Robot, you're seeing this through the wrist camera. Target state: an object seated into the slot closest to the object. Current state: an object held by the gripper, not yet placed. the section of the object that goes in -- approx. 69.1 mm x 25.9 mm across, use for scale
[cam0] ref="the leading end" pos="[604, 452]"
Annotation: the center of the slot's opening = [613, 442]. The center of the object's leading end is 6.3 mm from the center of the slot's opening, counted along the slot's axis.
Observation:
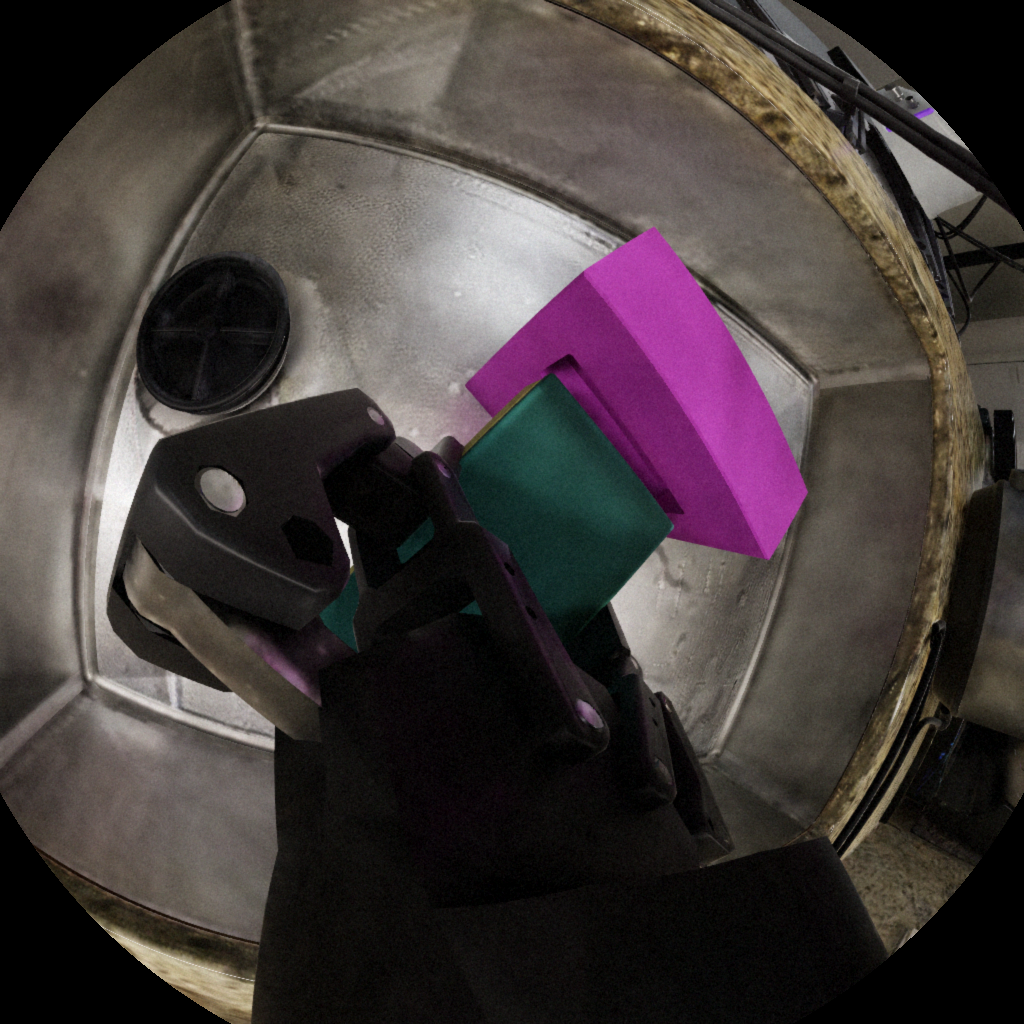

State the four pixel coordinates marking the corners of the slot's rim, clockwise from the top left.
[537, 372], [570, 352], [686, 515], [643, 509]
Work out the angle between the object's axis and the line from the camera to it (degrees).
71°
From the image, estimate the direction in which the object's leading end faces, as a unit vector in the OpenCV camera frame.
[0.69, -0.72, 0.07]
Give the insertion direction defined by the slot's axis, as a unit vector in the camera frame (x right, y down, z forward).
[0.70, -0.70, 0.17]
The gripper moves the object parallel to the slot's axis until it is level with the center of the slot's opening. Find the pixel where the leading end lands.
[615, 441]
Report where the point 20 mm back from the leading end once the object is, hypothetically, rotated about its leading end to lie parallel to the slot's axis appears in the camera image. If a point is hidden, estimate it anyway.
[566, 492]
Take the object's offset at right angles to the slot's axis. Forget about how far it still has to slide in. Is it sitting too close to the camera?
Yes
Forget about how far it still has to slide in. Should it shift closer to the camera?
No
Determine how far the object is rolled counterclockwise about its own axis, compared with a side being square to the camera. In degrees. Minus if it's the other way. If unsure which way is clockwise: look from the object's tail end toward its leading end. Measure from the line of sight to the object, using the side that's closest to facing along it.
-21
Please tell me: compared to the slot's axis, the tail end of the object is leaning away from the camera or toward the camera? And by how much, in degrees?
Away, 6°
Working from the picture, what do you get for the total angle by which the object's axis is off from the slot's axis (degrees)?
6°
